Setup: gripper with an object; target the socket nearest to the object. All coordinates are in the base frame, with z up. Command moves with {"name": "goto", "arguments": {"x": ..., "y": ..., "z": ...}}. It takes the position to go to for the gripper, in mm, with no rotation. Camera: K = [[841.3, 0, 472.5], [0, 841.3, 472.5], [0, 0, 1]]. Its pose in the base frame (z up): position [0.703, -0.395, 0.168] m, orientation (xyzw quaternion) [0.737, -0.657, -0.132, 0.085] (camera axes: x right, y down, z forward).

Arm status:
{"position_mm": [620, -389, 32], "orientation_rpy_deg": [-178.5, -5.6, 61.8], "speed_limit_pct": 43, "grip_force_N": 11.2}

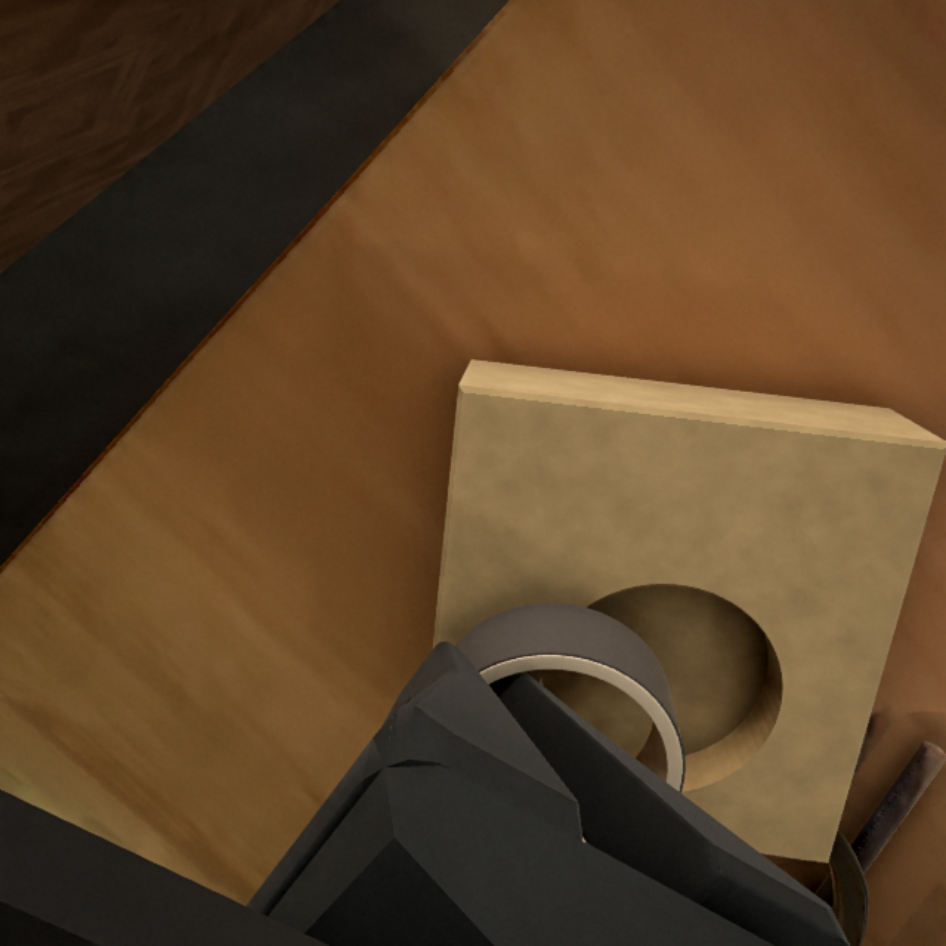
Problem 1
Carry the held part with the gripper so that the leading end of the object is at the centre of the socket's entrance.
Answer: {"name": "goto", "arguments": {"x": 625, "y": -409, "z": 30}}
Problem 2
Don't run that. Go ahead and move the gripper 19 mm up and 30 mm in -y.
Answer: {"name": "goto", "arguments": {"x": 620, "y": -419, "z": 51}}
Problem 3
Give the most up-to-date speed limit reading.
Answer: 43%
